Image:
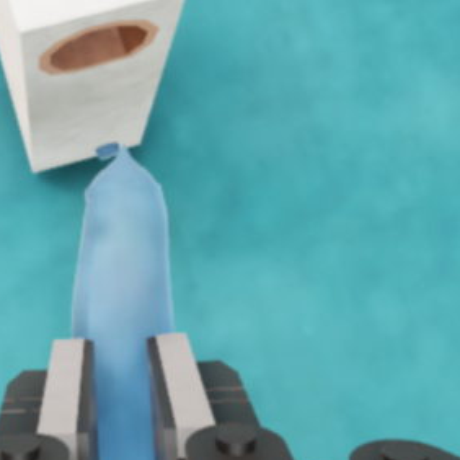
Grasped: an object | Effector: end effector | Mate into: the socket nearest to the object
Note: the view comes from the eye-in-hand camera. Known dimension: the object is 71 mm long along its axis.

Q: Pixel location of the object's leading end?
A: [123, 142]
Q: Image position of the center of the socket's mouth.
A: [98, 48]
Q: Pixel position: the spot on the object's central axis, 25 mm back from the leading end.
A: [122, 283]
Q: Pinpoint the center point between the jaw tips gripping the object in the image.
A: [124, 410]
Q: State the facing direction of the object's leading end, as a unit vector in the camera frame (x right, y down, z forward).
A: [0.03, -0.96, 0.26]
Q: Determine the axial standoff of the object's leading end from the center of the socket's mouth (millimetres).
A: 16
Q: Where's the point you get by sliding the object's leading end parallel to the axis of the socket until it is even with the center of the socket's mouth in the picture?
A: [99, 62]
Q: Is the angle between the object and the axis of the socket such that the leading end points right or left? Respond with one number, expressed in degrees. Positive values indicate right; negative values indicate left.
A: 17
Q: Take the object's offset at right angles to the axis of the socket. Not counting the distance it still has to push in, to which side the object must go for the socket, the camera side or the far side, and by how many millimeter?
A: To the camera side, 7 mm.
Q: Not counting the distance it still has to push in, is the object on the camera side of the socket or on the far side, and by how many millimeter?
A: On the far side, 7 mm.
